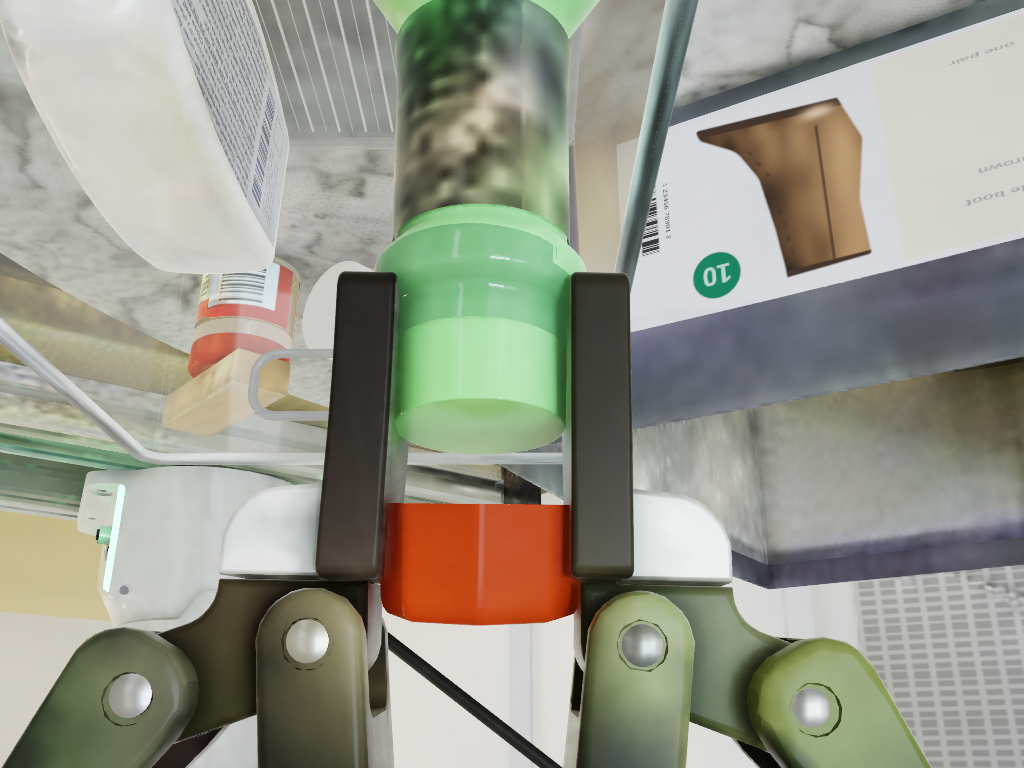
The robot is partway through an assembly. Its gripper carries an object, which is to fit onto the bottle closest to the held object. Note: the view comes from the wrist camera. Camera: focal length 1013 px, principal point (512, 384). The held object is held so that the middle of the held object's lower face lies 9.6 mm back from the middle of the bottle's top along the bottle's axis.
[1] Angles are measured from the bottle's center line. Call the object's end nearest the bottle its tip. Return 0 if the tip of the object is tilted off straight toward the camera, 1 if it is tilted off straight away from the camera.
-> 0
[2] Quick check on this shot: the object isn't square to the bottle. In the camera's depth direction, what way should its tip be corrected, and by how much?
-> Away from the camera, 14.8°
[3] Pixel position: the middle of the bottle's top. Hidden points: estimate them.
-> (479, 429)
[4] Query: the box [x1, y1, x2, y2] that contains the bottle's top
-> [393, 397, 564, 455]
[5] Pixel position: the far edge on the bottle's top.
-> (479, 455)
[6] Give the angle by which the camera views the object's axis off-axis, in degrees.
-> 89.6 degrees
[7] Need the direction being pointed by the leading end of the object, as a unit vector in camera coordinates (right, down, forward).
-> [0.01, -0.99, 0.12]
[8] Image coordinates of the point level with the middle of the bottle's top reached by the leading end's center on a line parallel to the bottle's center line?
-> (482, 429)
